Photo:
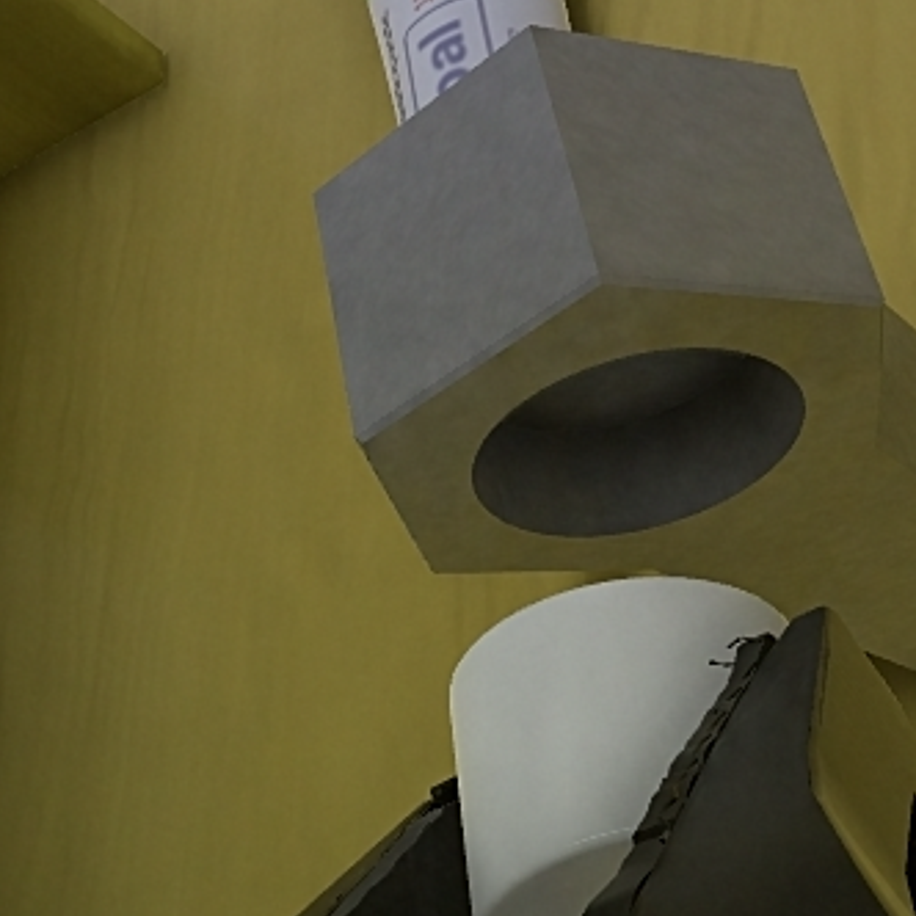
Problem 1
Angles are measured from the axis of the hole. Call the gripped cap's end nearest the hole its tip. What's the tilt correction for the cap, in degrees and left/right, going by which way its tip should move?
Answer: 4° left
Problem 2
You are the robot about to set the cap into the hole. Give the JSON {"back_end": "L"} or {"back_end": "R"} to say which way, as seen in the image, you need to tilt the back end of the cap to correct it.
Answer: {"back_end": "R"}
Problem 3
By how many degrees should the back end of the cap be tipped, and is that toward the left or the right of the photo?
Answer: 4°, toward the right.
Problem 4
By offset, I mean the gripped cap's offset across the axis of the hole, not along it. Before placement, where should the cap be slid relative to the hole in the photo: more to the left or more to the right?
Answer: It should be slid more to the right.
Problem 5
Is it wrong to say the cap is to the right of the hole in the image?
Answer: Yes
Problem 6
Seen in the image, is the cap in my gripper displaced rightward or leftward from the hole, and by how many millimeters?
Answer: Leftward, 5.4 mm
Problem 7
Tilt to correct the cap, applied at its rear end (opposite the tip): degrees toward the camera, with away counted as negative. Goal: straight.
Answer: -10°
